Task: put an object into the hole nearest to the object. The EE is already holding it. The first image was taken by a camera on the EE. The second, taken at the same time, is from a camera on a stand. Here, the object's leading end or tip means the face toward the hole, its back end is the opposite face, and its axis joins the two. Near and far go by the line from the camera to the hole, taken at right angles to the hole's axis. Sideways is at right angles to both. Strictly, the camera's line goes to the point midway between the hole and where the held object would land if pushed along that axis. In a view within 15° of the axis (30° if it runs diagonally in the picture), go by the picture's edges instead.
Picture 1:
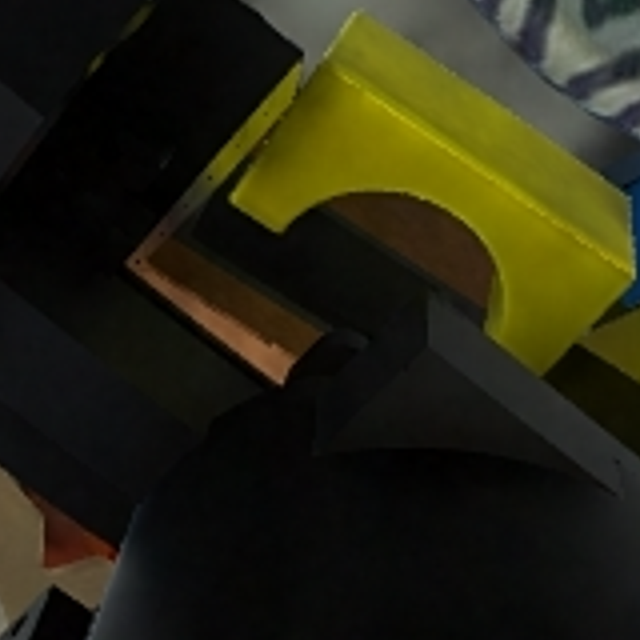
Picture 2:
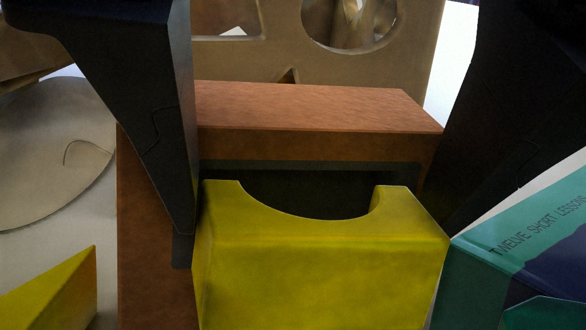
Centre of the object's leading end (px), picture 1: [393, 259]
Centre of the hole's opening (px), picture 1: [356, 284]
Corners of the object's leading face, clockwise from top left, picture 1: [270, 130], [532, 305], [526, 397], [225, 203]
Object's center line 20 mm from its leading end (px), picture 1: [458, 179]
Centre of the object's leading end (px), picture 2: [300, 226]
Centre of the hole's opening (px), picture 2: [297, 215]
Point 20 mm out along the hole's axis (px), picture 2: [312, 251]
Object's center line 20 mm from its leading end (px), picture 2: [318, 265]
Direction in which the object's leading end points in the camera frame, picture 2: [-0.23, -0.43, 0.88]
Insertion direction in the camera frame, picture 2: [-0.20, -0.43, 0.88]
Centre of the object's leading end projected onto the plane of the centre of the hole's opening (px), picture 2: [293, 208]
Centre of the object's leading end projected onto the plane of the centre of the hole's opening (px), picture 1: [361, 296]
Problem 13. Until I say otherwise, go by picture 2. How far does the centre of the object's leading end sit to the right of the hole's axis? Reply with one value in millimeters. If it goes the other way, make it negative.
0
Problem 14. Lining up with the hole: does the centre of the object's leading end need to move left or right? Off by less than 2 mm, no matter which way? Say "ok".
ok
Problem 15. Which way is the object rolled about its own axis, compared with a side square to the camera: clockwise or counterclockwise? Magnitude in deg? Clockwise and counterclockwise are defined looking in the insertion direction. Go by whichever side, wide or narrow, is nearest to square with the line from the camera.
30° clockwise
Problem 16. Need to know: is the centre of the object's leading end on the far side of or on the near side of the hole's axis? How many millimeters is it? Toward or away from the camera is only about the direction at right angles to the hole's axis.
3 mm to the near side
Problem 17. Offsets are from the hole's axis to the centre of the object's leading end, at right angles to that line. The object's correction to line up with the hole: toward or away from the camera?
Away
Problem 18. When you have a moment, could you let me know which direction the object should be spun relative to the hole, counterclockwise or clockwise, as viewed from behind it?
Counterclockwise
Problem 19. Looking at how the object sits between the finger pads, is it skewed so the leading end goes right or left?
Left
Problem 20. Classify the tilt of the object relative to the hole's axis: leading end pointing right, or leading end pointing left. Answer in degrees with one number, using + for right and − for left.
-1
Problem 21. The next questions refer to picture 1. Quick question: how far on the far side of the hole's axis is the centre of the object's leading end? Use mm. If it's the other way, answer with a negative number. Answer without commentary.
-2
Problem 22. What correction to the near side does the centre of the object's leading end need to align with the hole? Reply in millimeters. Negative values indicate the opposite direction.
-2
